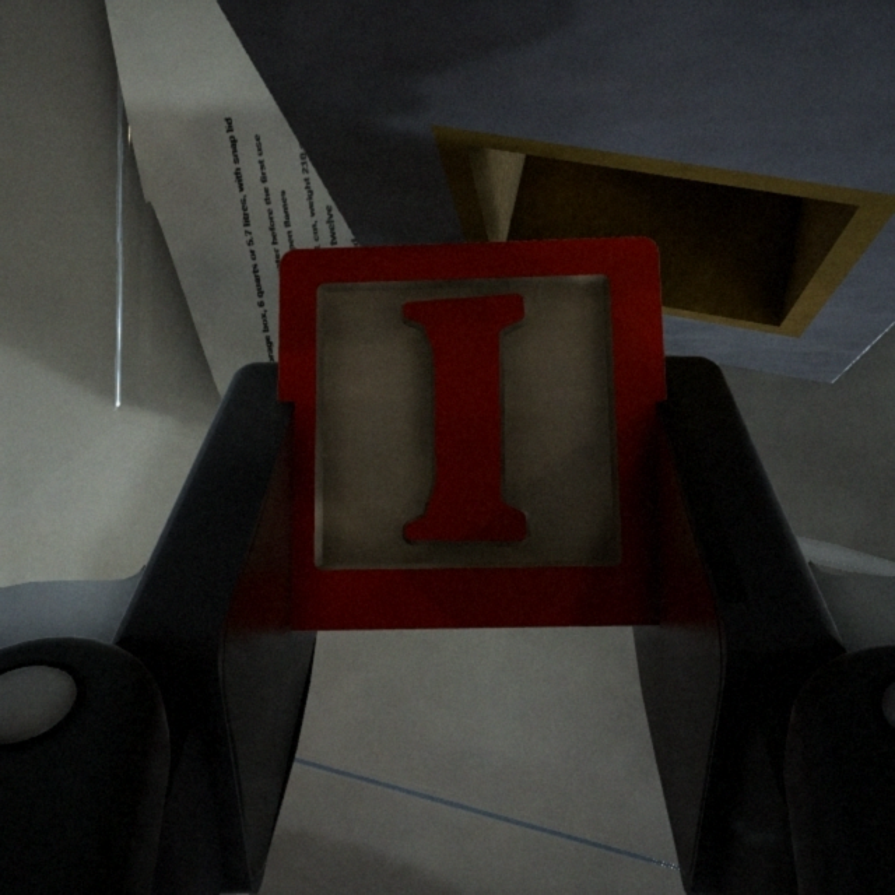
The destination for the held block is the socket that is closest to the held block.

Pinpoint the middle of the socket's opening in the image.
[644, 248]
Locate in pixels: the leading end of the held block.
[473, 301]
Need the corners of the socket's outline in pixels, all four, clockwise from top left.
[465, 145], [860, 205], [779, 326], [497, 277]
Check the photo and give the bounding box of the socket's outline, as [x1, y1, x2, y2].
[465, 145, 860, 326]
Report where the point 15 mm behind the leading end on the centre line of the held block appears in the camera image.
[476, 462]
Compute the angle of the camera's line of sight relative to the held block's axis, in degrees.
73
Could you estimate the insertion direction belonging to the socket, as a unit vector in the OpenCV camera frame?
[0.22, -0.97, 0.14]
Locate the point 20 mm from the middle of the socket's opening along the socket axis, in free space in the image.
[602, 451]
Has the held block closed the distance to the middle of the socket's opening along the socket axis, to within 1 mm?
No
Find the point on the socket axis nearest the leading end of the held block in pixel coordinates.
[625, 341]
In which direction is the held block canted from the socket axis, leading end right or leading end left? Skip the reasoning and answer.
Left
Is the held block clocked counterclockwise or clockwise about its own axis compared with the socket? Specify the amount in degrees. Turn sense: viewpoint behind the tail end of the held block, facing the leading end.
4 degrees clockwise
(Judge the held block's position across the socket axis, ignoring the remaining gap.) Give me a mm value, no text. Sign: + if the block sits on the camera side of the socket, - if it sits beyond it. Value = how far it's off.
3
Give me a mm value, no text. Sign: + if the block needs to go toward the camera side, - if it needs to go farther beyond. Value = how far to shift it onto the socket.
-3
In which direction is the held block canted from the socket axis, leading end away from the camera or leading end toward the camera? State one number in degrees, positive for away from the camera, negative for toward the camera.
0
